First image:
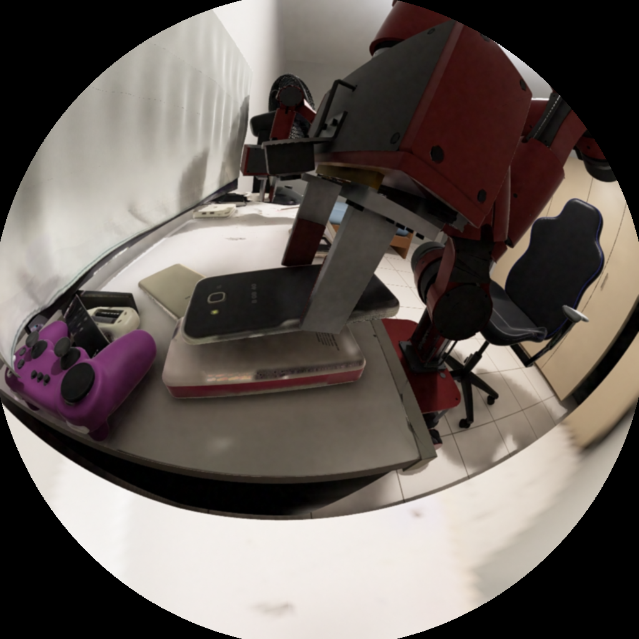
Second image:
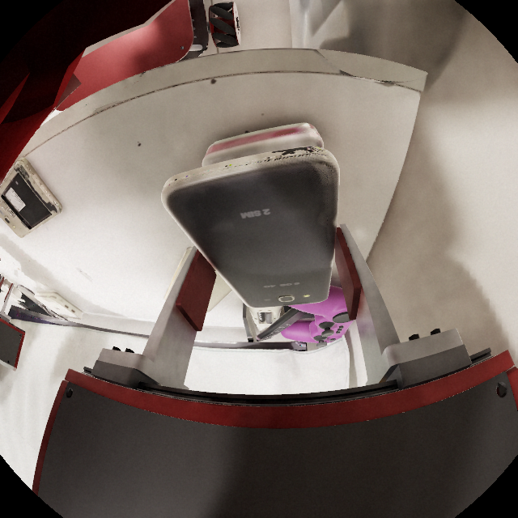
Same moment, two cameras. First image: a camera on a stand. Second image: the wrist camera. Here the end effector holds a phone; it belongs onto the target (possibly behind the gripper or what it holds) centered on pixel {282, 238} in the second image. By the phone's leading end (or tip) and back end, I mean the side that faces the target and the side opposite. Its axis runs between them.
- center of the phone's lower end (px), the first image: (288, 298)
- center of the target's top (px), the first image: (262, 337)
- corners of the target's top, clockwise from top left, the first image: (179, 315), (337, 307), (365, 359), (162, 376)
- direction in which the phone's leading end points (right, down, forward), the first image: [-0.04, 0.77, 0.63]
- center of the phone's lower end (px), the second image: (273, 256)
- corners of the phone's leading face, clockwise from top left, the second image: (156, 179), (336, 141), (327, 293), (248, 300)
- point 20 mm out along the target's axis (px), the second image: (283, 258)
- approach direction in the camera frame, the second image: [0.02, -0.80, 0.60]
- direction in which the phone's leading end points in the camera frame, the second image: [0.00, -0.86, 0.51]
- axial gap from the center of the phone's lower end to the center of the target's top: 32.0 mm
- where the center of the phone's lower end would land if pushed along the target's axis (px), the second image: (272, 220)
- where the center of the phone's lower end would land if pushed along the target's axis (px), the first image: (286, 332)
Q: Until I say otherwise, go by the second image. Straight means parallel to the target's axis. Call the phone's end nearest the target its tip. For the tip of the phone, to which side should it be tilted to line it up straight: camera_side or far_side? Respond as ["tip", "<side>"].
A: ["tip", "far_side"]
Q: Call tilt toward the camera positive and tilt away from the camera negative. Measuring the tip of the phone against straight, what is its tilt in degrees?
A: +7°
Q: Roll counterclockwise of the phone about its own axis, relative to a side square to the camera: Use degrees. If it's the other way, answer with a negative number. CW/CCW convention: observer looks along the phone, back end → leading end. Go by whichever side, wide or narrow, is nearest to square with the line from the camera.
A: 9
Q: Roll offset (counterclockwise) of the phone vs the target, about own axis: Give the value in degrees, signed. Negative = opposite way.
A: -1
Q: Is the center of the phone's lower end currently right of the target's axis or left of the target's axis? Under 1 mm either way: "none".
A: left
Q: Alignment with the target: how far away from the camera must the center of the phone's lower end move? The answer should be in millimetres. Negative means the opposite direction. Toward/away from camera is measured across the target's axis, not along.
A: 18.8
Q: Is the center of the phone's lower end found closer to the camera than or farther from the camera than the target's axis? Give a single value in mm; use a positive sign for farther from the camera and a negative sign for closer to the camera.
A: -18.8
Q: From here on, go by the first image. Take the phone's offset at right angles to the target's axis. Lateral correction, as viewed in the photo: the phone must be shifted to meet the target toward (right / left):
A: Left
